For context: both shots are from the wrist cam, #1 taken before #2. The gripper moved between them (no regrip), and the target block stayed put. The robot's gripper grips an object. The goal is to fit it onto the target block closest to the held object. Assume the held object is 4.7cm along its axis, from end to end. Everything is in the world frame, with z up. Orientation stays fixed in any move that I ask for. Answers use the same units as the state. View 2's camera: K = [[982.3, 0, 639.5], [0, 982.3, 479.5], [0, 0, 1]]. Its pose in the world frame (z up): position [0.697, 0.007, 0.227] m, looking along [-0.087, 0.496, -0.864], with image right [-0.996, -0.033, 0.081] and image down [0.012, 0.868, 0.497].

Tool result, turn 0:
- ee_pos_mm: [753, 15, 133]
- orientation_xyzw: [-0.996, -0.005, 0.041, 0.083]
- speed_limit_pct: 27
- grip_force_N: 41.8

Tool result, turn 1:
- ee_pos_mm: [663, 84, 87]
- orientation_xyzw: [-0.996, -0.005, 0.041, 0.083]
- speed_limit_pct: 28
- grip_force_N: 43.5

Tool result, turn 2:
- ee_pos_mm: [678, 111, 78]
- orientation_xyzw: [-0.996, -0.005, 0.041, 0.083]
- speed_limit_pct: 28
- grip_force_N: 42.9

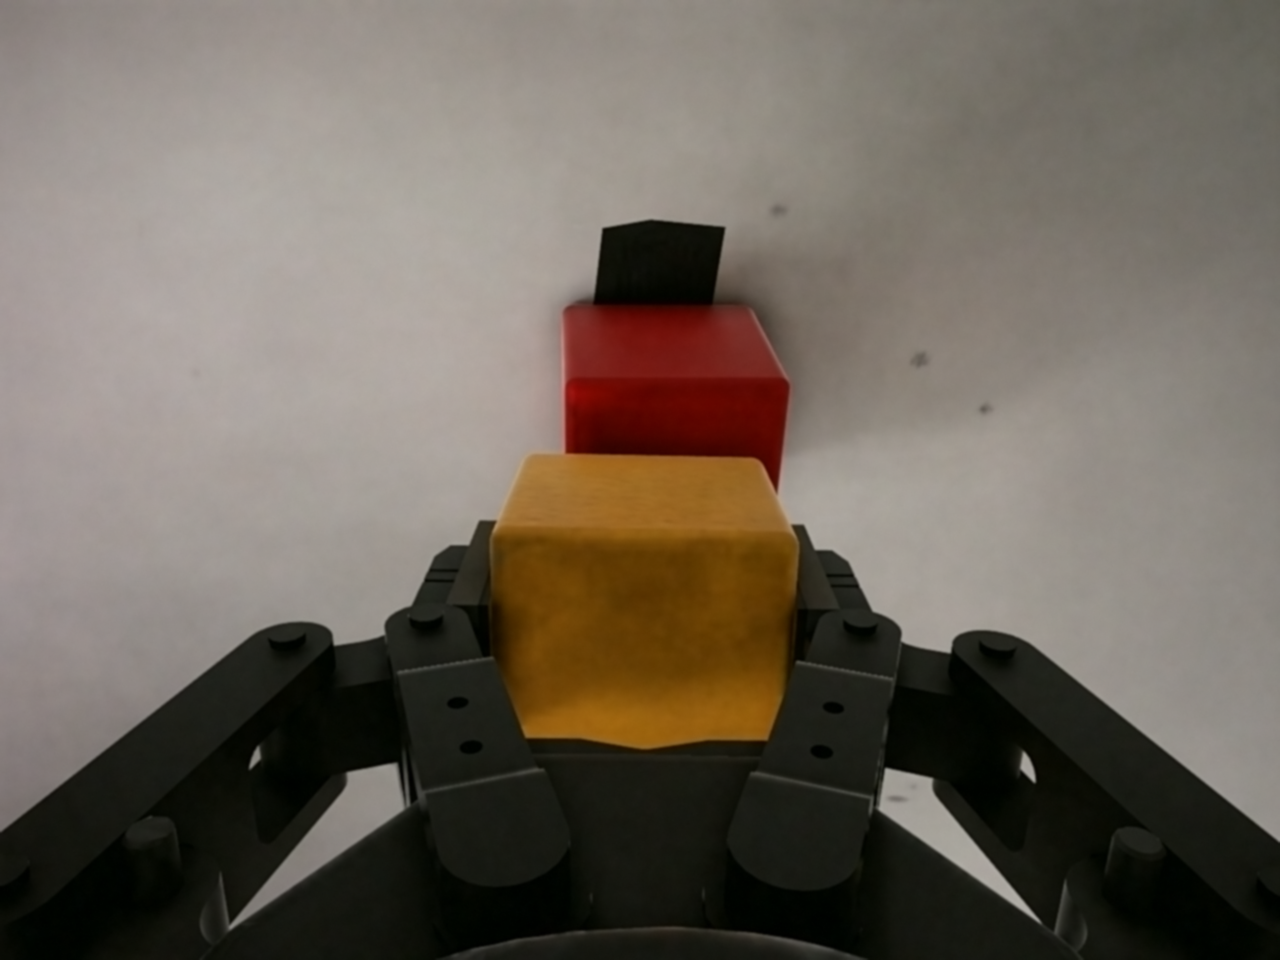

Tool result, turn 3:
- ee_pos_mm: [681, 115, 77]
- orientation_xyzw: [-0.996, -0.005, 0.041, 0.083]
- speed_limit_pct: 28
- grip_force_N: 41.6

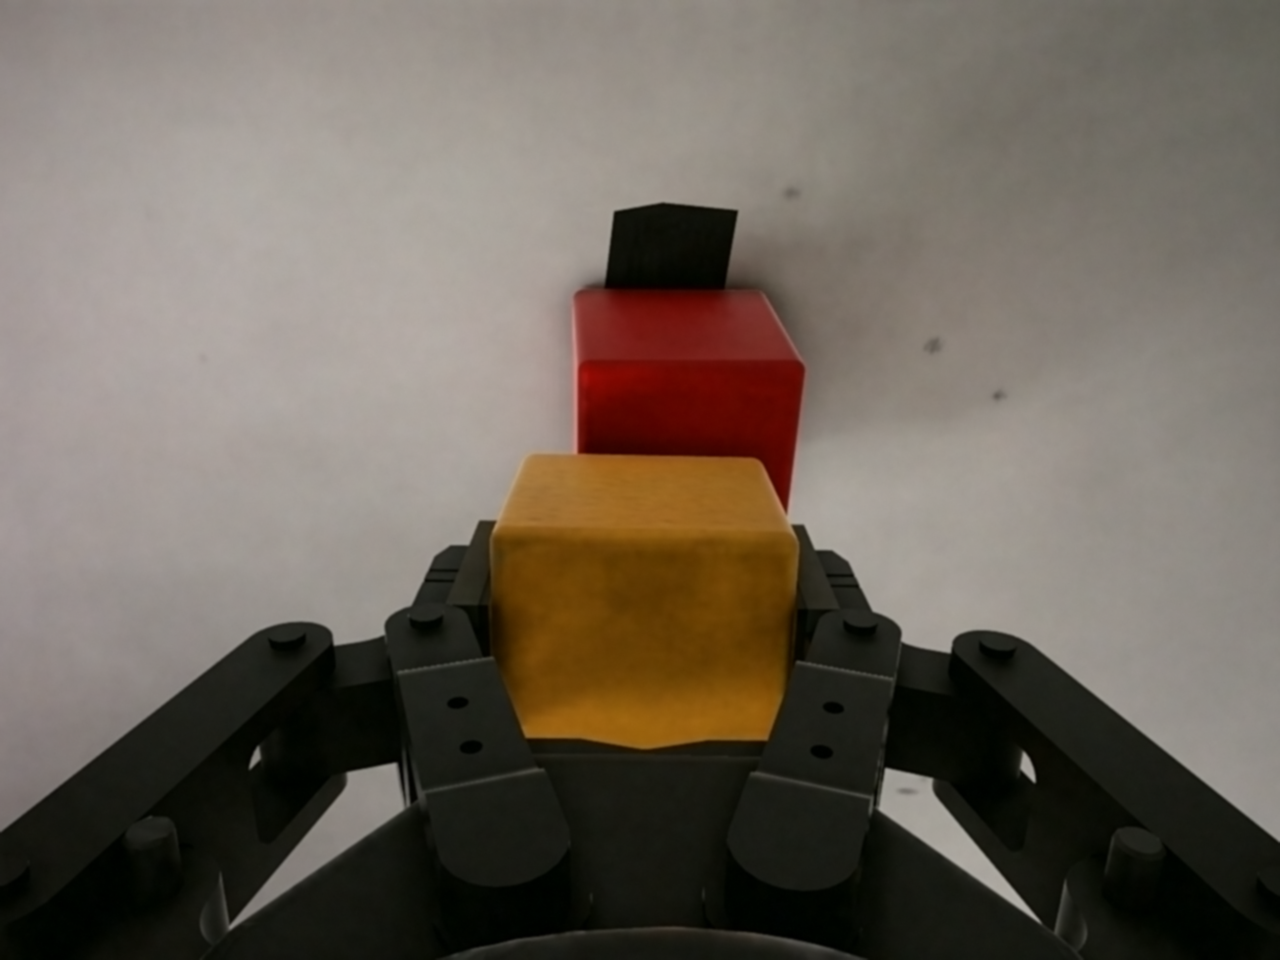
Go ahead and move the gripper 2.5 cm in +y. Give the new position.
[681, 140, 77]
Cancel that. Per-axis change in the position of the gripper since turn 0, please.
[-72, 100, -56]
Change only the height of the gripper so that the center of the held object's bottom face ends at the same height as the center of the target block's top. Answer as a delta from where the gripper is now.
[0, 0, -17]
